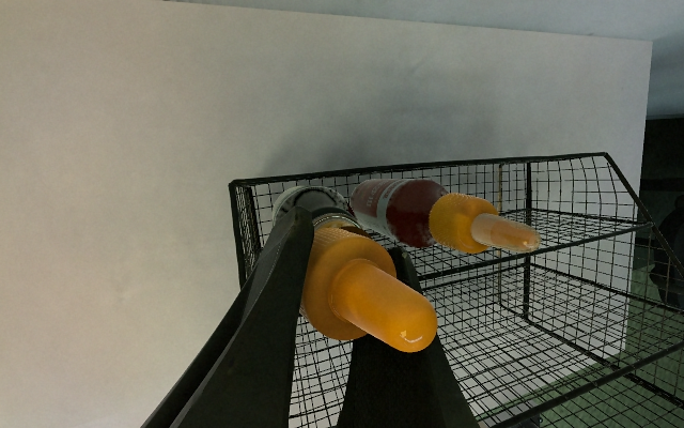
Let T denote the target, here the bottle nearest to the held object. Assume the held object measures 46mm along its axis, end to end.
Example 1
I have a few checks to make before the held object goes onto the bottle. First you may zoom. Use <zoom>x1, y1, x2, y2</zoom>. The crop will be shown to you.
<zoom>200, 190, 430, 420</zoom>
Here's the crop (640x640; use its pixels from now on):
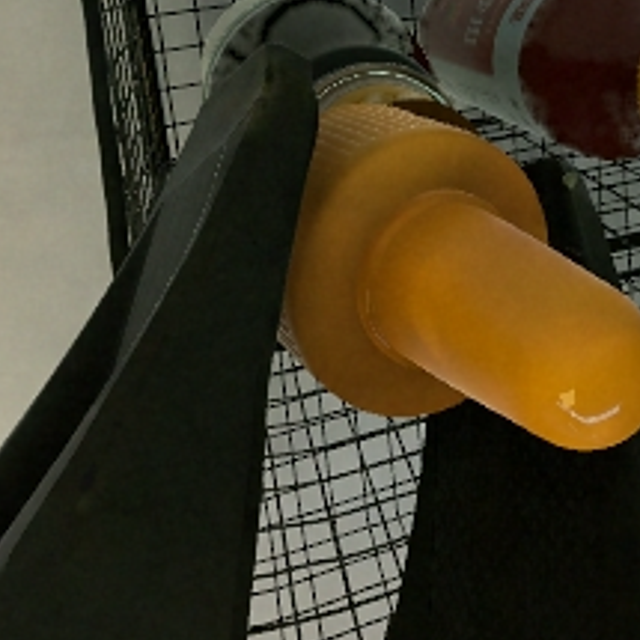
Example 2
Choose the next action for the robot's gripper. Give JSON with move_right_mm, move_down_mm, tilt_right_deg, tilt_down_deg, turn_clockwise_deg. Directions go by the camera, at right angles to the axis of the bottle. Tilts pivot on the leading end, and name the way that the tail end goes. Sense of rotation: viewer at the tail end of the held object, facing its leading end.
{"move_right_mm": 9.9, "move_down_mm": -2.0, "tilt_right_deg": -9, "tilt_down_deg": 4, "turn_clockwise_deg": 0}
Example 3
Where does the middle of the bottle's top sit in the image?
(410, 185)
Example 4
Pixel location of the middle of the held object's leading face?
(358, 229)
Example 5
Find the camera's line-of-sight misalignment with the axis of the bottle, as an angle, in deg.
24.6°
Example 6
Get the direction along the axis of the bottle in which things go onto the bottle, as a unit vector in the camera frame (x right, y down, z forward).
[-0.28, -0.12, 0.95]
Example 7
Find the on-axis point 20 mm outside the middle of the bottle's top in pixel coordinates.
(462, 235)
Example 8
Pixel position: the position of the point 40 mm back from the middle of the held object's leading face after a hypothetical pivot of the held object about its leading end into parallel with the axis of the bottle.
(488, 426)
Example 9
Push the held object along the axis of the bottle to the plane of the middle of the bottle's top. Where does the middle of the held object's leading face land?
(343, 205)
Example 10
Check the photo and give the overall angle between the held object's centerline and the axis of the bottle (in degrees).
9.9°
